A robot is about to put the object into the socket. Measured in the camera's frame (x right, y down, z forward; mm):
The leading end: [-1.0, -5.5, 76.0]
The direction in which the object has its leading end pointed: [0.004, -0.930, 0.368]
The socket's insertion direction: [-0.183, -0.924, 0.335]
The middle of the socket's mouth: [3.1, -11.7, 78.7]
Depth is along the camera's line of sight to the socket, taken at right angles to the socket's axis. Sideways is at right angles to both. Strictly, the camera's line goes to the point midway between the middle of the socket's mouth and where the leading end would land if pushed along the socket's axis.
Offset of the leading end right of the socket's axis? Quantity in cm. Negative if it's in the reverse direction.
-0.5

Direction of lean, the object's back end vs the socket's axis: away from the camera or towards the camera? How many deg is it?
Towards, 3°

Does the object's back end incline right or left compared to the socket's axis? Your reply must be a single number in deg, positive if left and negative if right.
11

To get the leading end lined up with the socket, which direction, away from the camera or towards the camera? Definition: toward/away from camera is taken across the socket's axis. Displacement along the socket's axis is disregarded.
Away
